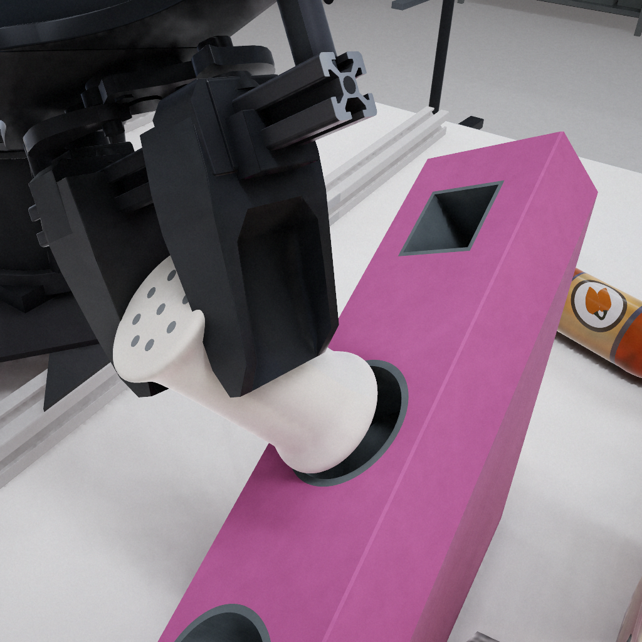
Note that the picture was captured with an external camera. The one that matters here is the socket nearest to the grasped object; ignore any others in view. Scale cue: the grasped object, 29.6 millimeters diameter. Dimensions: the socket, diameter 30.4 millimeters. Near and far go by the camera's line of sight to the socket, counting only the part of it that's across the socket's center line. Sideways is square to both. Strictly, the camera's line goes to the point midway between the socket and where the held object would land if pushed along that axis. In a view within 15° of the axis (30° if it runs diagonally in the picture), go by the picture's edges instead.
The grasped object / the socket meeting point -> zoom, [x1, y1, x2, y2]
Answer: [120, 240, 460, 580]
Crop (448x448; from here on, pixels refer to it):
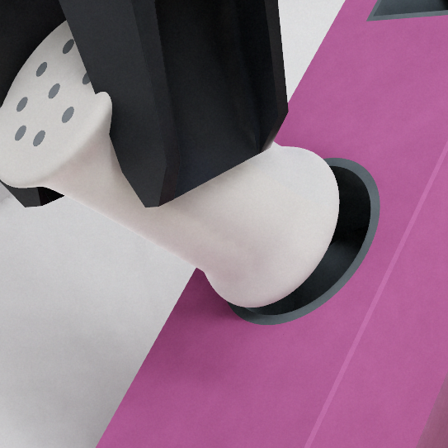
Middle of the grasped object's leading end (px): (273, 227)
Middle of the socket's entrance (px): (297, 237)
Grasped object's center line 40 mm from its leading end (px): (102, 120)
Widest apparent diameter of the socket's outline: 173 px
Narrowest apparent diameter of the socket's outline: 109 px
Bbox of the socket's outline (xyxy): [229, 165, 370, 314]
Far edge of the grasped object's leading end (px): (234, 193)
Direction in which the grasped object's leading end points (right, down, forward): [0.65, 0.48, 0.59]
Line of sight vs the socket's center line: 51.0°
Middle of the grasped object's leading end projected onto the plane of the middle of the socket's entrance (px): (287, 240)
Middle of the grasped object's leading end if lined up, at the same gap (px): (283, 224)
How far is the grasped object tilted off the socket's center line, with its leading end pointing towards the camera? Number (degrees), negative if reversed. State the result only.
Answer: -3.7
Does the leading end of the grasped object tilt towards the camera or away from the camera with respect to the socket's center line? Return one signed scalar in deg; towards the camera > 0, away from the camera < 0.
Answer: -3.7
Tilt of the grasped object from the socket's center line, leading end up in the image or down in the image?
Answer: Up
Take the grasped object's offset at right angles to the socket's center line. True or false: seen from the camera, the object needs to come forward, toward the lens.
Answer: True
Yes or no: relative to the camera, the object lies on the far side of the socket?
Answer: Yes
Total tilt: 8.4°
